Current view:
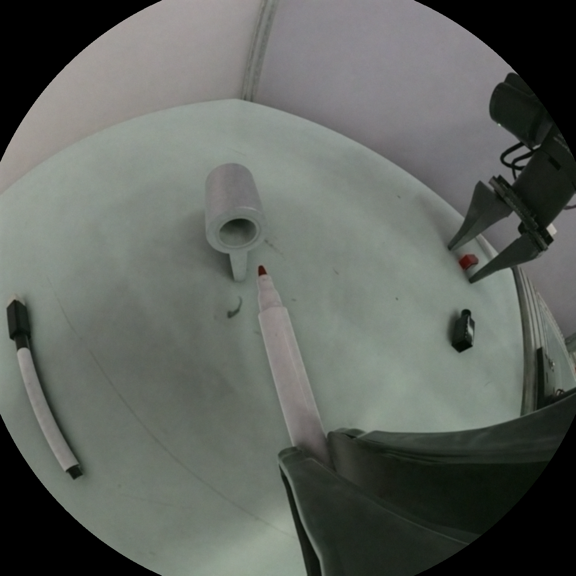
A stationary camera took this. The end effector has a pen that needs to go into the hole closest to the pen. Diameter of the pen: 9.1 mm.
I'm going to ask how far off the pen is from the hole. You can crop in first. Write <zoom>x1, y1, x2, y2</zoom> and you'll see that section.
<zoom>160, 170, 340, 350</zoom>
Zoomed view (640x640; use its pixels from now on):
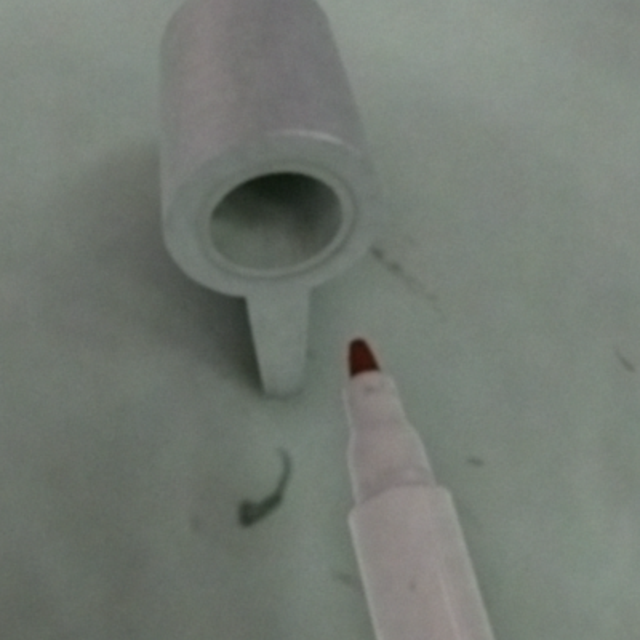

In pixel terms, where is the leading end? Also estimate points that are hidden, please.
(357, 342)

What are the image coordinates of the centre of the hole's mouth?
(276, 223)

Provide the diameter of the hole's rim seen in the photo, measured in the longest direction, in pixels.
136 px

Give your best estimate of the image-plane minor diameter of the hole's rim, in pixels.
96 px

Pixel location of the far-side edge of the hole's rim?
(287, 267)

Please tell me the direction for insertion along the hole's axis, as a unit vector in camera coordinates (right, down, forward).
[-0.27, -0.84, 0.47]

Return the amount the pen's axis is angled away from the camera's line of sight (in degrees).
55°

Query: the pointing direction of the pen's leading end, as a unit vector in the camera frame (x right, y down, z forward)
[-0.27, -0.84, 0.47]

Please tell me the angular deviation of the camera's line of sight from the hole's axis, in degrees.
44°

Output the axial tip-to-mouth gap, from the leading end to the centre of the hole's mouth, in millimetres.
15 mm

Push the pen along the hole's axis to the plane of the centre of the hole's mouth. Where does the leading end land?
(329, 235)

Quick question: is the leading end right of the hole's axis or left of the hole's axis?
right

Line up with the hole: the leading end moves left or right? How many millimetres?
left, 5 mm

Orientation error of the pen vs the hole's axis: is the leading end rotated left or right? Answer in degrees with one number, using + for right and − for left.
+1

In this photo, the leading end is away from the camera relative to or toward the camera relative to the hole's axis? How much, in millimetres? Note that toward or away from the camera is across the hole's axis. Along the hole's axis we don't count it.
away, 4 mm
